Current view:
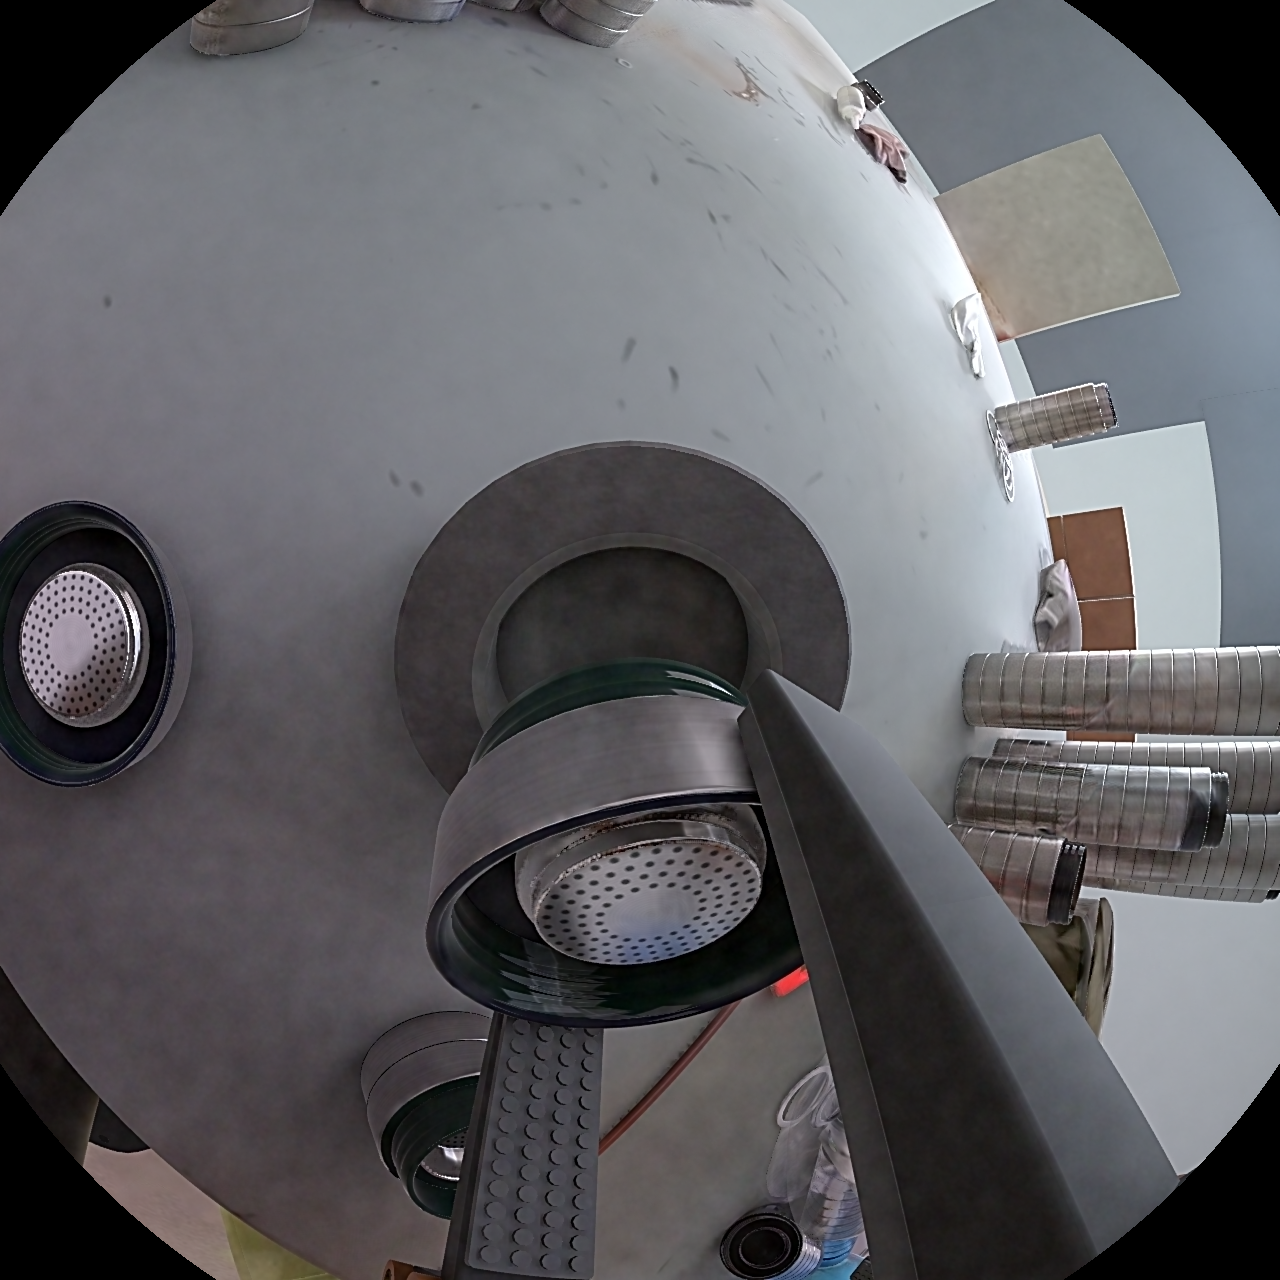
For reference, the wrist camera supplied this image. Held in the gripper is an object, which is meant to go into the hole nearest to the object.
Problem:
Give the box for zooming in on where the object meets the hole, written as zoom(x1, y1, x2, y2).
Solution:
zoom(320, 420, 1020, 1120)
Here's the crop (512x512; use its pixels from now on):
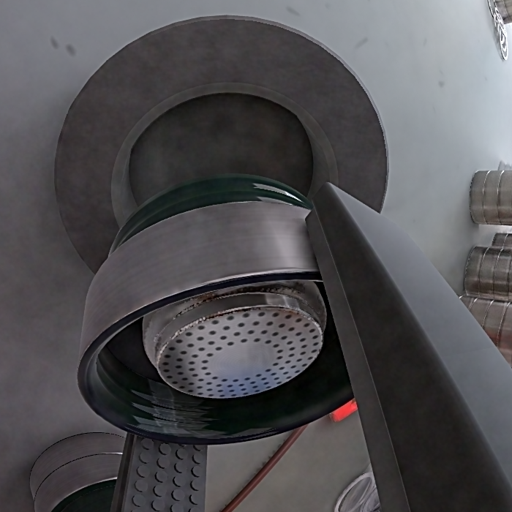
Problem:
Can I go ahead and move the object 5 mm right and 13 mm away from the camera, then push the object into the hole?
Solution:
Not yet. That move goes the wrong way. Swing the object's rear end 3° left and 8° toward the camera, pivoting on its leading end. Shift the object 5 mm right and 13 mm toward the camera. Then guide it straight in.
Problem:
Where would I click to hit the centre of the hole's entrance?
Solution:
(227, 198)
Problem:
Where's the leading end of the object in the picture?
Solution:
(221, 267)
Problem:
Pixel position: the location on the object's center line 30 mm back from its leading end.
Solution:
(242, 361)
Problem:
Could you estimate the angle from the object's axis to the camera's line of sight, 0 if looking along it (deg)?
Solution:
45°
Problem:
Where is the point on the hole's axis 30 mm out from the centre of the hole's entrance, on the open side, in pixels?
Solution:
(239, 259)
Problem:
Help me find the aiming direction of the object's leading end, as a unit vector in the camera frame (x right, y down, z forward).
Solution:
[-0.17, -0.47, 0.87]
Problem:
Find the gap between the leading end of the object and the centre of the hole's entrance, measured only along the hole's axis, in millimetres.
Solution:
15 mm
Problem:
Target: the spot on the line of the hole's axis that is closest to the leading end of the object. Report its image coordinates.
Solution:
(232, 224)
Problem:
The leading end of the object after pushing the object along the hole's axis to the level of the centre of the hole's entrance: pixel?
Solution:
(218, 238)
